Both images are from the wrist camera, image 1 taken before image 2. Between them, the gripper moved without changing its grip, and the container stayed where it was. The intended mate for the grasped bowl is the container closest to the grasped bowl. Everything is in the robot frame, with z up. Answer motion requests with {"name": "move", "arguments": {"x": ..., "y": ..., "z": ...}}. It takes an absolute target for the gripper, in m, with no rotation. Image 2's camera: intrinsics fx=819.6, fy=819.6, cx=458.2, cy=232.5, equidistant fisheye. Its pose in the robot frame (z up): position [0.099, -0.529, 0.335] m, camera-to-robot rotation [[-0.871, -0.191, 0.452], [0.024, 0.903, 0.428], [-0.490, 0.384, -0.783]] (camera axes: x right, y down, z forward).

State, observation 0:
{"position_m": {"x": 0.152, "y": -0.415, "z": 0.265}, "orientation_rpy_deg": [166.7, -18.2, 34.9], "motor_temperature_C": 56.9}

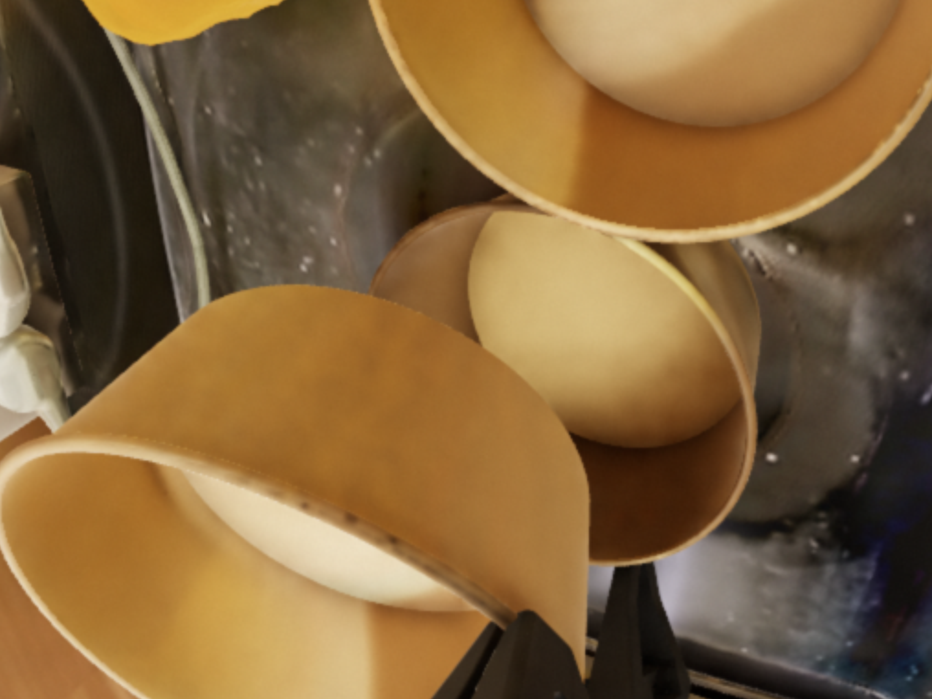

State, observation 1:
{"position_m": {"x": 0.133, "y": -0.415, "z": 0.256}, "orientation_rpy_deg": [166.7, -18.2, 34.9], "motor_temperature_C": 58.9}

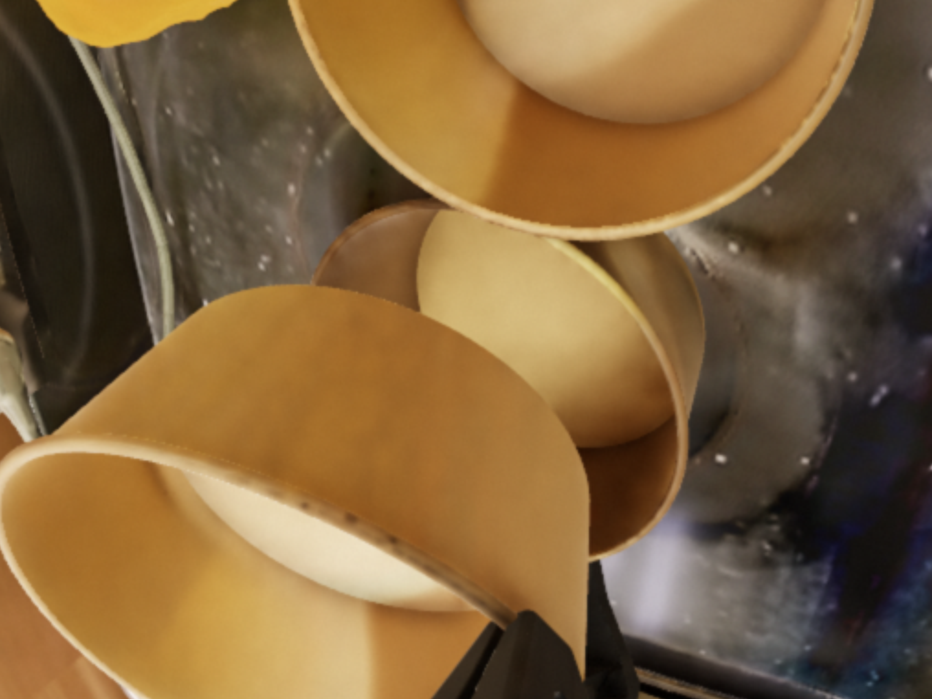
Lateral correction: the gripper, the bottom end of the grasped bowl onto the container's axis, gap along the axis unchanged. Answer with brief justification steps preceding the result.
Now at {"x": 0.133, "y": -0.415, "z": 0.256}
Move by {"x": -0.001, "y": 0.019, "z": 0.000}
x: 0.133 - 0.001 = 0.132
y: -0.415 + 0.019 = -0.396
z: 0.256 + 0.000 = 0.256
Answer: {"name": "move", "arguments": {"x": 0.132, "y": -0.396, "z": 0.256}}
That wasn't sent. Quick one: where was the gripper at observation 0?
{"x": 0.152, "y": -0.415, "z": 0.265}
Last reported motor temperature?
58.9 C
